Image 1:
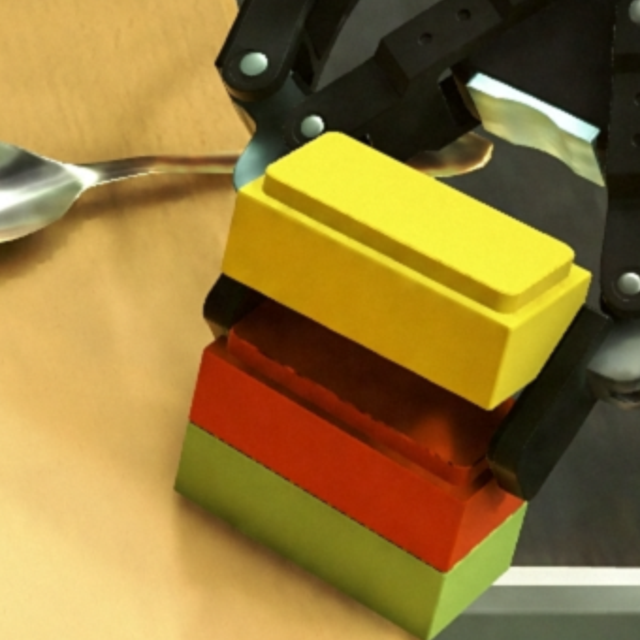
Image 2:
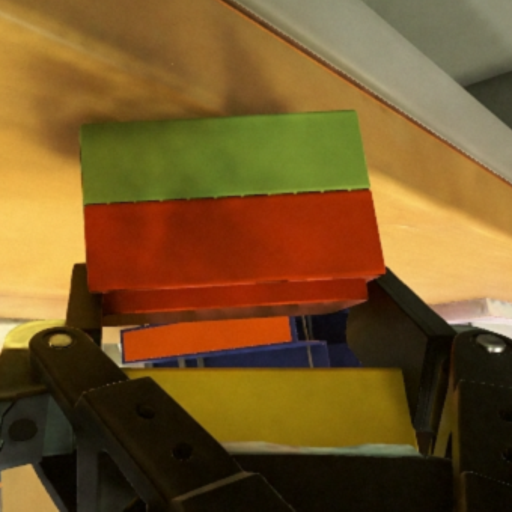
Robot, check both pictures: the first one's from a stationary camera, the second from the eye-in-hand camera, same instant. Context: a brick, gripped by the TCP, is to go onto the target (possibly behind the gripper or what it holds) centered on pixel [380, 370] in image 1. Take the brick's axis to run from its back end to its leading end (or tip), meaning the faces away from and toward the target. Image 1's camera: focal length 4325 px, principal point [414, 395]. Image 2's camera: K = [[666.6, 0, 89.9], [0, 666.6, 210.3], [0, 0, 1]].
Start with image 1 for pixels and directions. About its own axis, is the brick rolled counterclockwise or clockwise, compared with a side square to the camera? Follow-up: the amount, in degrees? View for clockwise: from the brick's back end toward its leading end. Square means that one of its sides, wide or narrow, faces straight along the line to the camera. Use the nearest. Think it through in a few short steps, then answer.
Across its leading end, its midline runs from [262, 245] to [531, 383]
Square to the camera, that would run from [237, 274] to [552, 352]
So it's rolled about 25° clockwise
Answer: Clockwise, 25°

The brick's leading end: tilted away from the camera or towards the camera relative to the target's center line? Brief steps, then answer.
If it were straight, the brick would be seen about 52° from end-on
It's seen about 60° from end-on
Its back end leans 60 - 52 = 8° away from the camera, so its leading end points towards the camera
Answer: Towards

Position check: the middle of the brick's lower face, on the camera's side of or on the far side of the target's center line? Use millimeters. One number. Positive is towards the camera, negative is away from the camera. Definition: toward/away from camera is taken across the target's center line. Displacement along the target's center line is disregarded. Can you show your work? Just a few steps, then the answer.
Image 1: leading end at [395, 313], target at [380, 370]
Image 2: leading end at [233, 379], target at [226, 314]
Let g be the gap along the axis, d the offset away from image 1's camera, and s the offset to the right in image 1
s ≈ 0.0 mm
In image 1 it looks 11.6 mm out along the axis: 0.78 g + 0.62 d = 11.6
In image 2 it looks 14.6 mm out along the axis: 0.99 g - 0.1 d - 0.02 s = 14.6
Solving: g = 14.8 mm, d = 0.1 mm
Answer: -0.1

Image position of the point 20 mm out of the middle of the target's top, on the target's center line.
[400, 293]

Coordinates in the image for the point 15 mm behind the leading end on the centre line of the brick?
[411, 248]

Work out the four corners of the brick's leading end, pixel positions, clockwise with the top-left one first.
[218, 272], [305, 220], [571, 355], [489, 412]

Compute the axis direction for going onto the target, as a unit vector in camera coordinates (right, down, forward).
[-0.19, 0.75, 0.63]

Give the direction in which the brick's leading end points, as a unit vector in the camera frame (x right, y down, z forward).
[-0.21, 0.83, 0.52]

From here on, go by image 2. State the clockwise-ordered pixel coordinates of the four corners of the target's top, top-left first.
[101, 314], [375, 298], [331, 314], [99, 327]

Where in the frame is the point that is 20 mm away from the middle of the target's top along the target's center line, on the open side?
[236, 403]

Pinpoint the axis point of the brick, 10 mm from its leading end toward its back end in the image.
[237, 425]

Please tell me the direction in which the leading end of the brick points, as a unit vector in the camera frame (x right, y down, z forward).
[0.00, -0.92, 0.39]

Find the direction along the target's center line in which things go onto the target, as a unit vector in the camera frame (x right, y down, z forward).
[-0.06, -0.96, 0.27]

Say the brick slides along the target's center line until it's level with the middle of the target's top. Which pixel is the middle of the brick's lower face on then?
[226, 314]

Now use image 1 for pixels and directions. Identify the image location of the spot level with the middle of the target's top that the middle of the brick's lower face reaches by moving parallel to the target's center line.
[381, 370]

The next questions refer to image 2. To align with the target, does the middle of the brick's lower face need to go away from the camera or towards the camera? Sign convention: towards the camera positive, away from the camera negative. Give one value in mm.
-0.2
